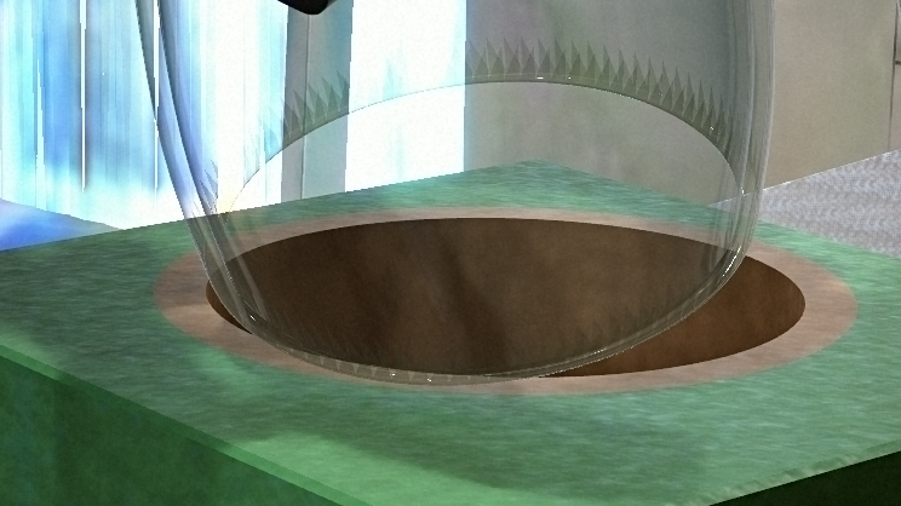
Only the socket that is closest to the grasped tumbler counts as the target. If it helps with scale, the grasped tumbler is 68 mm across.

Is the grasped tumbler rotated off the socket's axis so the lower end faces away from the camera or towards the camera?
away
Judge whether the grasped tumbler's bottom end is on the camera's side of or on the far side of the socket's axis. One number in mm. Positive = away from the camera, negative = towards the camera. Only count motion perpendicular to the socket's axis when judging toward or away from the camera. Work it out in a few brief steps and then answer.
Lower end at (480, 221), socket at (505, 289)
Gap along the axis ≈ 12.2 mm
Pushed straight in, it lands at (478, 324)
Its miss has a component of 35.2 px towards the camera
Scale that way ≈ 2.31 px/mm
Offset = 35.2 / 2.31 = 15.2 mm
Final answer: -15.2
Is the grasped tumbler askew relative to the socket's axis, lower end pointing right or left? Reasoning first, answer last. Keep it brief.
Lower end at (480, 221)
20 mm back along its center line: (463, 69)
If it were straight, that would be at (484, 46)
The difference has a component of 19.8 px left
At about 9.07 px/mm, that's 19.8 / 9.07 = 2.2 mm
Its top leans asin(2.2 / 20) = 6° that way, so its lower end points right
Final answer: right
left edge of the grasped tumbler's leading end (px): (204, 240)
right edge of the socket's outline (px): (803, 296)
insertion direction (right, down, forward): [-0.02, 0.96, 0.28]
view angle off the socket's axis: 75 degrees
